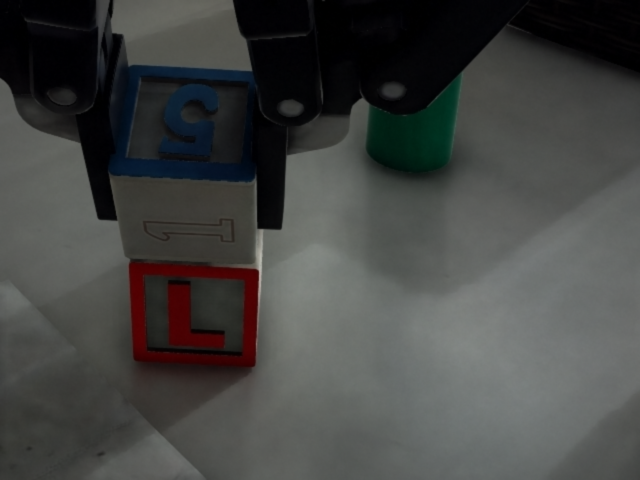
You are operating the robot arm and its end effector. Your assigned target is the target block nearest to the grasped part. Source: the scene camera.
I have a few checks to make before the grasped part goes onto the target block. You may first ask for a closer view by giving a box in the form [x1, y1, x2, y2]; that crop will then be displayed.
[0, 40, 380, 420]
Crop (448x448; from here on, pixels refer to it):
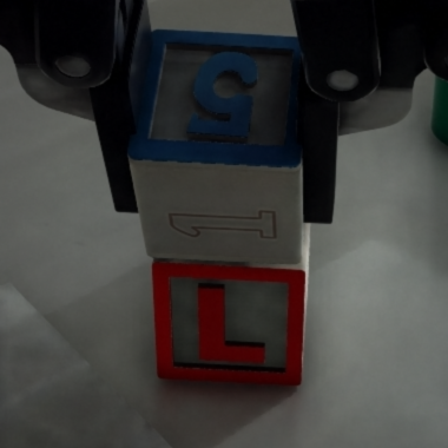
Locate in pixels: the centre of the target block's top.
[235, 222]
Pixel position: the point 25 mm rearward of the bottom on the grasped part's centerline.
[224, 113]
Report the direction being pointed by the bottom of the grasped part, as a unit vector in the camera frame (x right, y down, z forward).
[-0.05, 0.56, 0.82]
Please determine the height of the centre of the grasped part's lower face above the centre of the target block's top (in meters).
0.0080 m
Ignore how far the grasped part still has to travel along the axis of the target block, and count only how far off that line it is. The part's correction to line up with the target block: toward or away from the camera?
Away
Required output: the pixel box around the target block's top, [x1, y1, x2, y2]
[150, 178, 312, 270]
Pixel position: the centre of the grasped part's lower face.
[231, 197]
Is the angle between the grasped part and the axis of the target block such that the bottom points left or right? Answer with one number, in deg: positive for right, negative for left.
+3
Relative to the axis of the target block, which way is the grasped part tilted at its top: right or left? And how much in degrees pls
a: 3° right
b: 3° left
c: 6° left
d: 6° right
b
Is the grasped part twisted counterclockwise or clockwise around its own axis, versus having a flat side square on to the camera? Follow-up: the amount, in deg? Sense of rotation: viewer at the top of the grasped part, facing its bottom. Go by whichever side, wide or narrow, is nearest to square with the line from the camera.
Clockwise, 9°
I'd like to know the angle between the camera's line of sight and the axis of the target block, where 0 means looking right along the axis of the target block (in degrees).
56°
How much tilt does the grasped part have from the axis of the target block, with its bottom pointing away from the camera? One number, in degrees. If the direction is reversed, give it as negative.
+21
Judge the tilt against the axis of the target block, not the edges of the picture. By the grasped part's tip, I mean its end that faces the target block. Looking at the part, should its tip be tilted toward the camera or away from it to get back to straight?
toward
